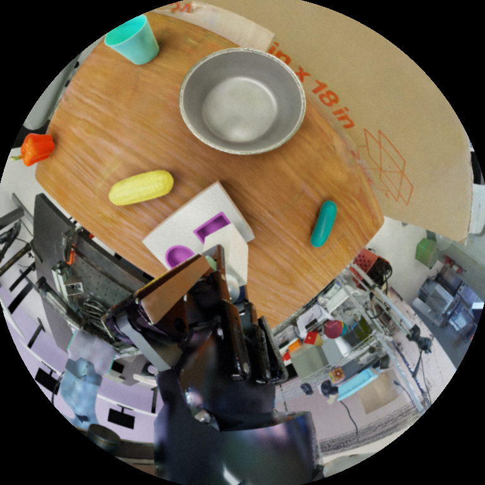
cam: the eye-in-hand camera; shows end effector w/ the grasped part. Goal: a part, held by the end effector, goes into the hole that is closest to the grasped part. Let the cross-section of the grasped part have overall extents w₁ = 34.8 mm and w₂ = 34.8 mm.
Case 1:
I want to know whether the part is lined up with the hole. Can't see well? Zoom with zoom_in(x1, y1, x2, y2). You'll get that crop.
zoom_in(180, 190, 280, 290)
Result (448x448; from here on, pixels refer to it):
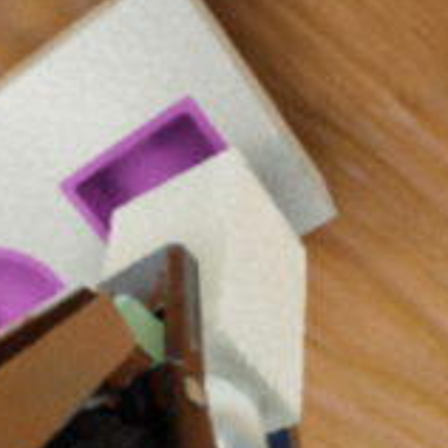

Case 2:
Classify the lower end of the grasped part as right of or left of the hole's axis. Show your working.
Leading end at (210, 231), hole at (169, 202)
Gap along the axis ≈ 16.1 mm
Pushed straight in, it lands at (208, 203)
Its miss has a component of 39.7 px right
Scale that way ≈ 3.86 px/mm
Offset = 39.7 / 3.86 = 10.3 mm
Answer: right

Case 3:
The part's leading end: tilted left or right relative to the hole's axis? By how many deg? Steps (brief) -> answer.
Leading end at (210, 231)
30 mm back along its center line: (204, 312)
If it were straight, that would be at (215, 297)
The difference has a component of 11.2 px left
At about 4.81 px/mm, that's 11.2 / 4.81 = 2.3 mm
Its tail end leans asin(2.3 / 30) = 4° that way, so its leading end points right
Answer: right, 4 degrees

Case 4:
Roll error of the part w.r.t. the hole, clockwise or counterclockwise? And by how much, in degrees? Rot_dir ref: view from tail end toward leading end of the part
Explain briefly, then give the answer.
Across its leading end, its midline runs from (151, 261) to (273, 200)
Matched to the hole, that would run from (153, 263) to (272, 198)
So it's rolled about 2° clockwise
Answer: clockwise, 2 degrees

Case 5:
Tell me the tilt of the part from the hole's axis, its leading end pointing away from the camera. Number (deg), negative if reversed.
-8

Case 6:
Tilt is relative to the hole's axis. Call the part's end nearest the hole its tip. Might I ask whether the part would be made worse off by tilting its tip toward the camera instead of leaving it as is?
Yes

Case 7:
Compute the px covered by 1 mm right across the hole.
3.9

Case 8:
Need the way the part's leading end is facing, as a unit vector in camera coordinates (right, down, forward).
[-0.03, -0.57, 0.82]
